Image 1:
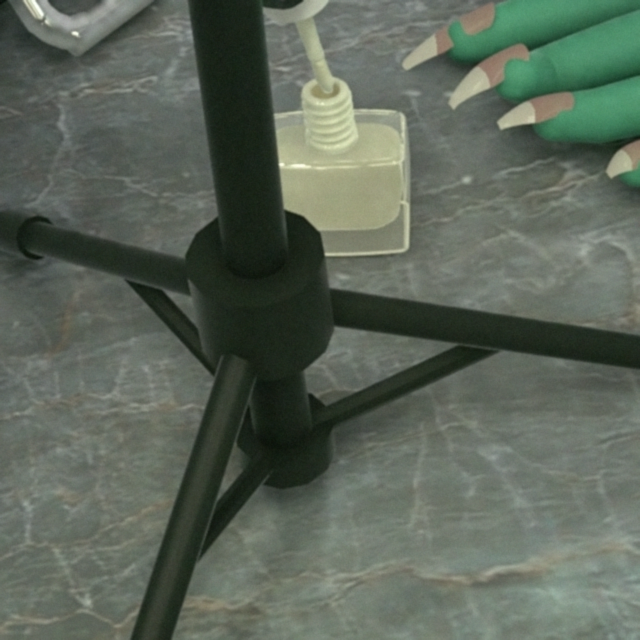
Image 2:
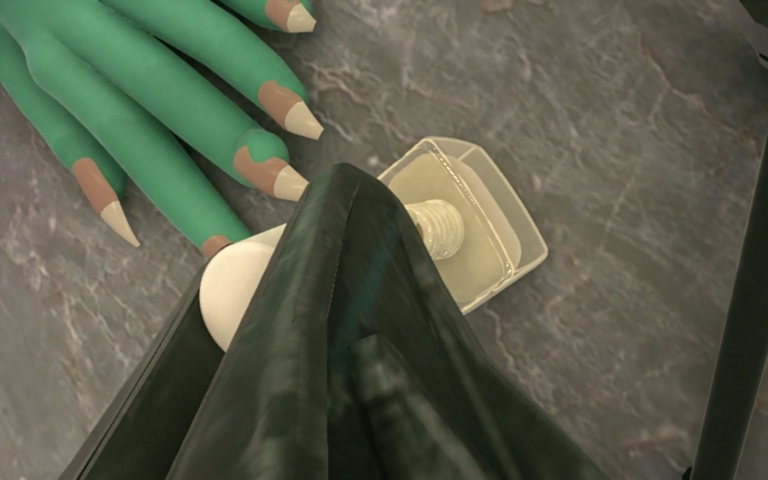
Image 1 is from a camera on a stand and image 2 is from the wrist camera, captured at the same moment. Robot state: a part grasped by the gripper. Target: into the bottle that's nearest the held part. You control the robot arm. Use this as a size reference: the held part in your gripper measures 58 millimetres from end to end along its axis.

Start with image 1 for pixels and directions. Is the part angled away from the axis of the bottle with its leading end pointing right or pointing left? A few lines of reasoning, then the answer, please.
Leading end at [328, 90]
20 mm back along its center line: [305, 24]
If it were straight, that would be at [320, 22]
The difference has a component of 15.1 px left
At about 4.47 px/mm, that's 15.1 / 4.47 = 3.4 mm
Its tail end leans asin(3.4 / 20) = 10° that way, so its leading end points right
So: Right
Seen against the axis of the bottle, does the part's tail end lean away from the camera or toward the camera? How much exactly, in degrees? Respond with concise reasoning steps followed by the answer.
If it were straight, the part would be seen about 49° from end-on
It's seen about 51° from end-on
Its tail end leans 51 - 49 = 2° away from the camera, so its leading end points toward the camera
So: 2° away
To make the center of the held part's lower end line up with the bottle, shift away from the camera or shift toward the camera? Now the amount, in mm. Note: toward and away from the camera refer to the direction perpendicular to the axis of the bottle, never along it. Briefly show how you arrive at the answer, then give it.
Image 1: leading end at [328, 90], bottle at [325, 90]
Image 2: leading end at [413, 218], bottle at [407, 235]
Let g be the gap along the axis, d the offset away from image 1's camera, and s the offset to the right in image 1
s ≈ 0.7 mm
In image 1 it looks -0.1 mm out along the axis: 0.75 g + 0.66 d = -0.1
In image 2 it looks -3.0 mm across the axis (down is positive): 0.55 d - 0.83 s = -3.0
Solving: g = 3.7 mm, d = -4.4 mm
So: 4.4 mm away
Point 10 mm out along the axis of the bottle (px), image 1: [321, 57]
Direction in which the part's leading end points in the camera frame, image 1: [0.26, 0.65, 0.71]
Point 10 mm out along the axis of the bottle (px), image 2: [384, 238]
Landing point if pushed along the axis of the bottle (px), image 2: [421, 217]
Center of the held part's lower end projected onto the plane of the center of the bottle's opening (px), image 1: [329, 102]
